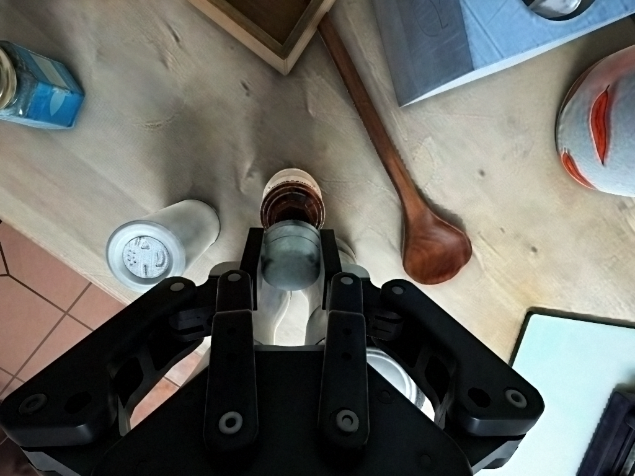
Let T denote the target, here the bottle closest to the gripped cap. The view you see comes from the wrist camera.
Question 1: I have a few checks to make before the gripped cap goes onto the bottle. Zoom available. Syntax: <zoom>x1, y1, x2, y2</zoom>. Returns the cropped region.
<zoom>250, 140, 380, 270</zoom>
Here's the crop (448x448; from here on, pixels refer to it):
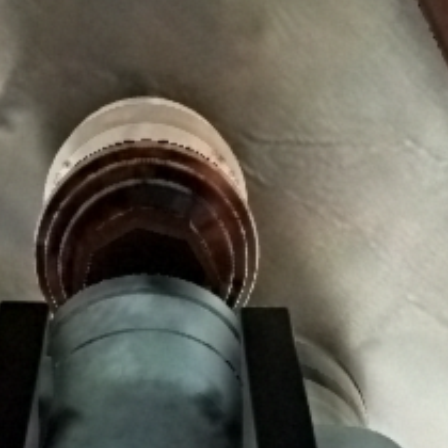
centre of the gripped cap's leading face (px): (144, 351)
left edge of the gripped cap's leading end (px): (41, 351)
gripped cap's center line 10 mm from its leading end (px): (143, 400)

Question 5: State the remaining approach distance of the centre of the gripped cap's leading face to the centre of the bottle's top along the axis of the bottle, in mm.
Can't tell exactly from nearly end-on: roughly 11 to 31 mm. A side view would settle it.

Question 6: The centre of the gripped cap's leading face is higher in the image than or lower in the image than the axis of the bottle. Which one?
lower

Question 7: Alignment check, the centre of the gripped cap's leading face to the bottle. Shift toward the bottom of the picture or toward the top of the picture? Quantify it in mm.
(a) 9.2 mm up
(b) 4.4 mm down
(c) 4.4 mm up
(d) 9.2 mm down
c

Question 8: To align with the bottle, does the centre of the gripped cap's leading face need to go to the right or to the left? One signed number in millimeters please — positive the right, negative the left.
0.2

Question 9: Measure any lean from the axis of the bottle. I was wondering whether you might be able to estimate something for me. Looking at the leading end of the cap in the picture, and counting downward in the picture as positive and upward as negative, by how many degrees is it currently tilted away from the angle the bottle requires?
-28°

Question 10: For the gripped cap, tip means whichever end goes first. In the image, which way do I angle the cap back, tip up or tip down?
Tip down
